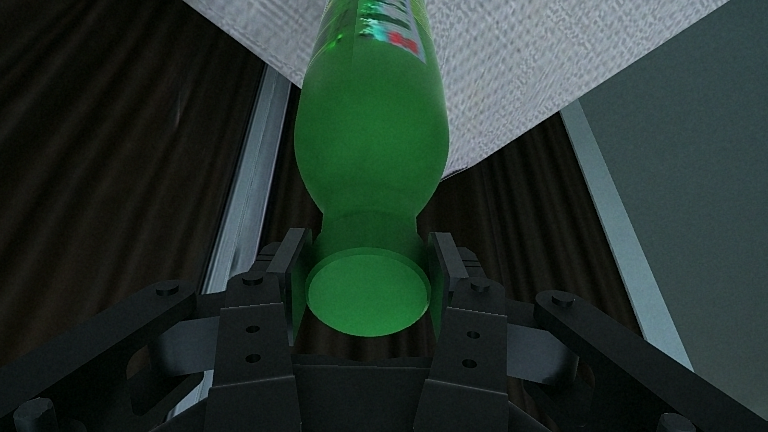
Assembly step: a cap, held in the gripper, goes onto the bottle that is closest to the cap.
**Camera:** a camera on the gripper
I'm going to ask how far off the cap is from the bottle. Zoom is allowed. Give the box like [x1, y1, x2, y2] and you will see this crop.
[280, 170, 460, 350]
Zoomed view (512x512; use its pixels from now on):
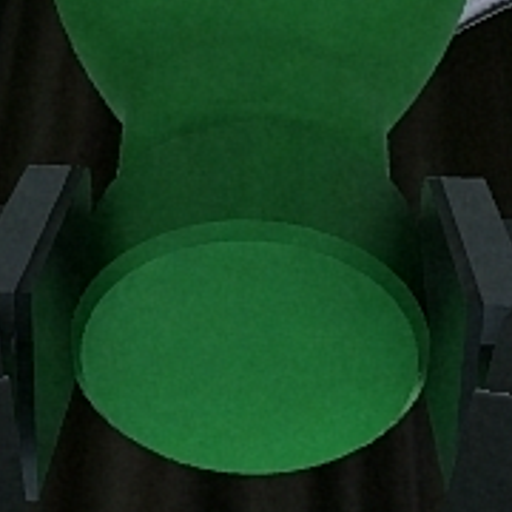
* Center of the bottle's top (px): (253, 204)
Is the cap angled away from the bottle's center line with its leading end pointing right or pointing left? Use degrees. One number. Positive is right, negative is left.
1
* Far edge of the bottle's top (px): (251, 279)
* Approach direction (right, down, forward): [0.00, -0.77, 0.64]
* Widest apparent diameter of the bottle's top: 266 px
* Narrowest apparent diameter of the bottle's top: 160 px
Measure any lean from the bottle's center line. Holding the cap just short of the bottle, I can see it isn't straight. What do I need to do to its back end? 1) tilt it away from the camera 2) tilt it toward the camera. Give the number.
1
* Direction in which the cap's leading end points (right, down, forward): [0.01, -0.61, 0.80]
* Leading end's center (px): (254, 257)
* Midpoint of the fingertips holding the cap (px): (254, 267)
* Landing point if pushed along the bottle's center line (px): (256, 204)
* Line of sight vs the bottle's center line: 53°
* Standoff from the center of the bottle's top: 8.0 mm
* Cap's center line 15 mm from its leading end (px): (250, 349)
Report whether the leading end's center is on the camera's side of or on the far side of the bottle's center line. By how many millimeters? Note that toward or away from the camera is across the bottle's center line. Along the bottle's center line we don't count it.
0.0 mm
